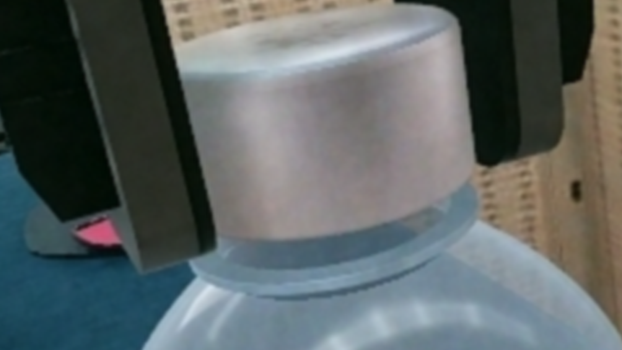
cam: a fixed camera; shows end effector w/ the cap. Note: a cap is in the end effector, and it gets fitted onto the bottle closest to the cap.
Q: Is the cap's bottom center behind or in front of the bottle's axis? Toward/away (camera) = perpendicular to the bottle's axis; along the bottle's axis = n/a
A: In front
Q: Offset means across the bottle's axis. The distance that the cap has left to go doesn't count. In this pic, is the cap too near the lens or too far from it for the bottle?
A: Too near
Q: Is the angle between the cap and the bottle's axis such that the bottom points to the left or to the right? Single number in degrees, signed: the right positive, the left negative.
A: -1.2
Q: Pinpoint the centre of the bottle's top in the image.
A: (332, 216)
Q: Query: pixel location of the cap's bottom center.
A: (328, 181)
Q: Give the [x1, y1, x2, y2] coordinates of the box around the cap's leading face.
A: [182, 133, 475, 242]
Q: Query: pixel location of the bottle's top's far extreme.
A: (323, 171)
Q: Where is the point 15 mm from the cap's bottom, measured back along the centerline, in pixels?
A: (302, 34)
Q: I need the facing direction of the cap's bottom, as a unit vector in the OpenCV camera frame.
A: [0.15, 0.92, 0.36]
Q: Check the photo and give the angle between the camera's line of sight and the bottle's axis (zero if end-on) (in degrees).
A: 69.3°
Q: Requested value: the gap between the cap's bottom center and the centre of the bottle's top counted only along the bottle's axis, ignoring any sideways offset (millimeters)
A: 4.6 mm
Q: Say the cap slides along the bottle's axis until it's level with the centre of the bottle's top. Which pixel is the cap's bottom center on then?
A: (336, 222)
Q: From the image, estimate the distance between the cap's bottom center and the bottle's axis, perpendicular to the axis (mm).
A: 2.0 mm
